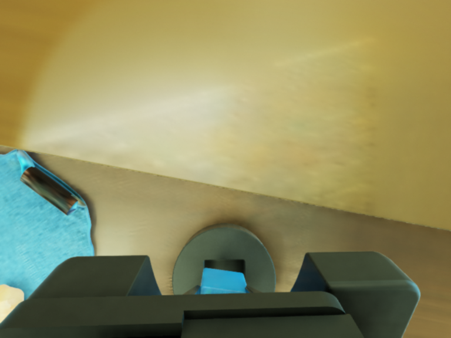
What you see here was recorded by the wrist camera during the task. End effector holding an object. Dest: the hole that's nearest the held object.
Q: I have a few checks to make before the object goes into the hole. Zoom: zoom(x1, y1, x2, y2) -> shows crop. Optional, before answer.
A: zoom(170, 238, 270, 338)
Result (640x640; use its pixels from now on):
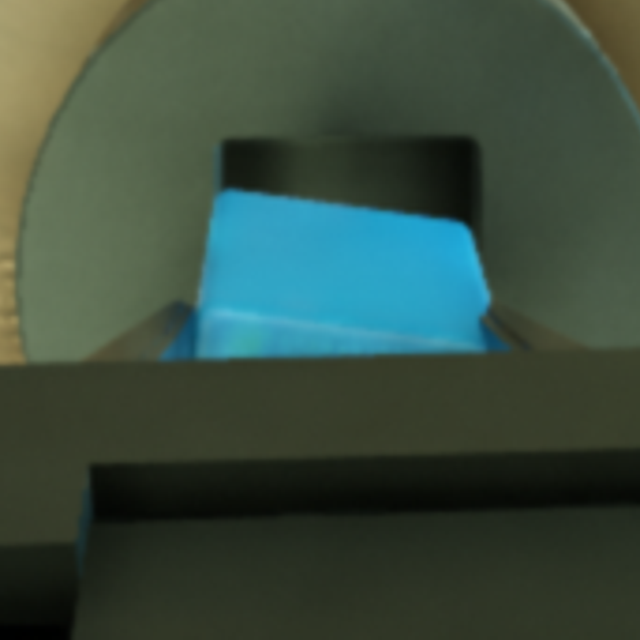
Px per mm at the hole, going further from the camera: 8.1
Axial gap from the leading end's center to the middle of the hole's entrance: 18 mm
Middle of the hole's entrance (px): (347, 270)

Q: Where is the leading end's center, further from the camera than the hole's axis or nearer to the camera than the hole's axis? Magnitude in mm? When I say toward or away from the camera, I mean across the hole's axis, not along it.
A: 1 mm nearer

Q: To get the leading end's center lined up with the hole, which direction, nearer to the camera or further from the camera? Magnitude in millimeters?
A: 1 mm further
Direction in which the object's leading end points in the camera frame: [-0.04, 0.07, 1.00]
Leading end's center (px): (326, 329)

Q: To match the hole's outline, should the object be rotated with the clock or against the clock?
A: against

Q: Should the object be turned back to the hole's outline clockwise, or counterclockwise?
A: counterclockwise
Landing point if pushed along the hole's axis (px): (326, 259)

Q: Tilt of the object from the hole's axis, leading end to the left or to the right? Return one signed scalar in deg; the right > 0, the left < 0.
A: -1
